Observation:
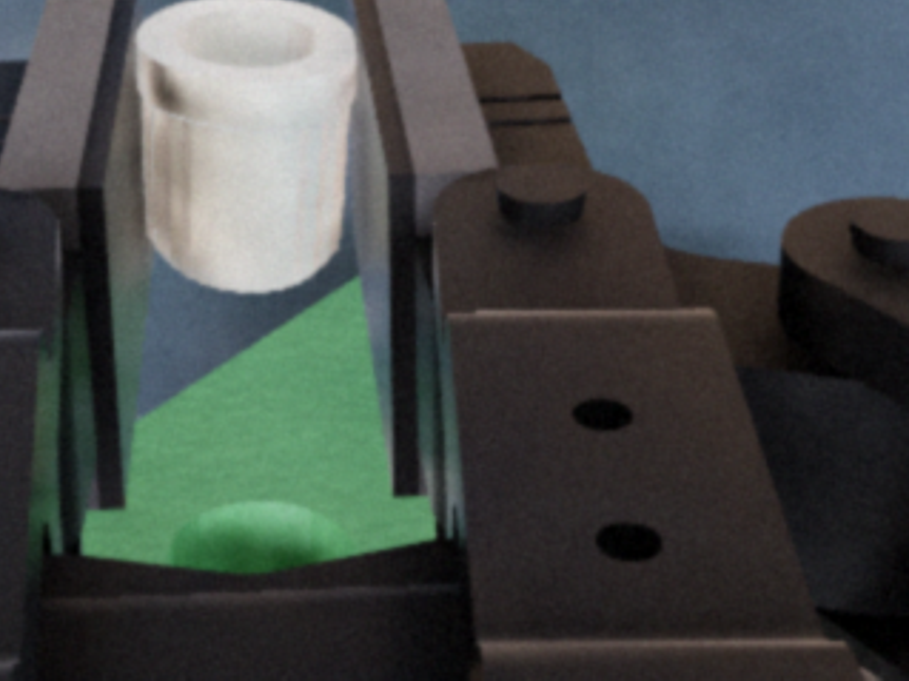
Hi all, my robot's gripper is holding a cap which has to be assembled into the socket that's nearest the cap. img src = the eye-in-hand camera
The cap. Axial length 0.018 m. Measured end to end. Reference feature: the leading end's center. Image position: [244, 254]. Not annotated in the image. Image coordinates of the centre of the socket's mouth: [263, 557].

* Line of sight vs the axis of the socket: 53.2°
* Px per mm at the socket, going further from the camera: 7.3
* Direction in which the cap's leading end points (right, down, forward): [-0.03, 0.93, 0.38]
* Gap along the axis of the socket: 34.8 mm
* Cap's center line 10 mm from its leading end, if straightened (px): [245, 134]
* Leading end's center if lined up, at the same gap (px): [271, 194]
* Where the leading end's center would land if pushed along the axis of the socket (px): [238, 632]
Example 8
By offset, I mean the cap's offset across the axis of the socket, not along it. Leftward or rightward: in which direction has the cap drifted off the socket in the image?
Leftward
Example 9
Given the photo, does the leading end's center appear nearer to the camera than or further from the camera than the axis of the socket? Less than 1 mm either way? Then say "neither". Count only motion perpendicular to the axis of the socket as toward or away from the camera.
Nearer
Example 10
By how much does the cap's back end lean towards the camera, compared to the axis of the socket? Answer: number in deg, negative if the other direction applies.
0.2
